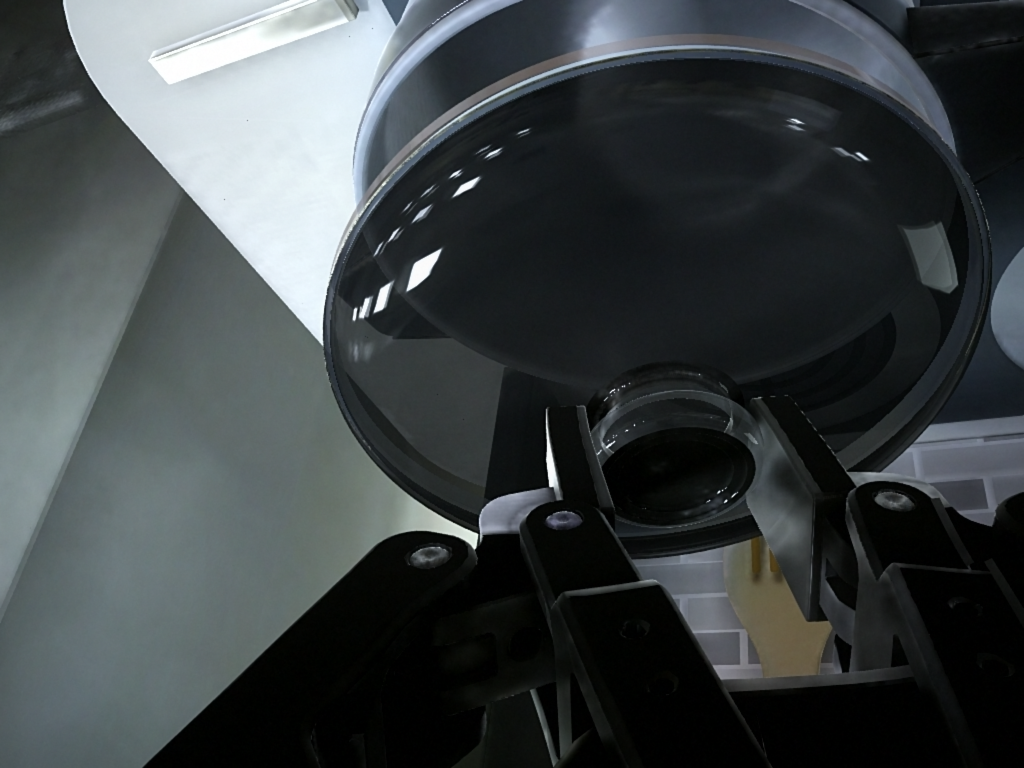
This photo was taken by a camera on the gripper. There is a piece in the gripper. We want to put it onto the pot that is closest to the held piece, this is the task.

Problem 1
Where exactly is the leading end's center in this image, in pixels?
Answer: (647, 336)
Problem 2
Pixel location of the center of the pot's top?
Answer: (641, 232)
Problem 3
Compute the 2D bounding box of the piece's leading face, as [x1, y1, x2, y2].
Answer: [328, 33, 977, 523]
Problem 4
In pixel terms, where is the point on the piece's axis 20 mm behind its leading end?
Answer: (662, 412)
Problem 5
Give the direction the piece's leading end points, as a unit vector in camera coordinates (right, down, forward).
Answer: [-0.04, -0.72, 0.69]
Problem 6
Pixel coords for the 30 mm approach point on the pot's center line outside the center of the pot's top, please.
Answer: (635, 345)
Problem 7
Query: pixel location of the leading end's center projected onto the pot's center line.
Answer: (636, 339)
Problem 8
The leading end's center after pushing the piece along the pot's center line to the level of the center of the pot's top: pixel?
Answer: (651, 230)
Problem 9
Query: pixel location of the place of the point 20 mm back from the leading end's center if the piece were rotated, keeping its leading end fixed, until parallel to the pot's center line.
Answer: (643, 423)
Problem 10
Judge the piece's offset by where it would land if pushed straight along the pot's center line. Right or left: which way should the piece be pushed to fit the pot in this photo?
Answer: It should be pushed to the left.
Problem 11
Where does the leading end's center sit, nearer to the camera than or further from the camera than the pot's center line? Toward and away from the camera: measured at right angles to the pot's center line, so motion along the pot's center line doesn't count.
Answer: Nearer
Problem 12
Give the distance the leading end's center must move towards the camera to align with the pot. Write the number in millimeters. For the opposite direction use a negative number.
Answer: -0.8
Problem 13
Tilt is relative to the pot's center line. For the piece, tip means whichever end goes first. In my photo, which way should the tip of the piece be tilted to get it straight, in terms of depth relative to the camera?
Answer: Toward the camera
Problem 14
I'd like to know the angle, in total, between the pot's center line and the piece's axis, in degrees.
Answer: 13
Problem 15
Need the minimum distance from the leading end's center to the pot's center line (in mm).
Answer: 2.3
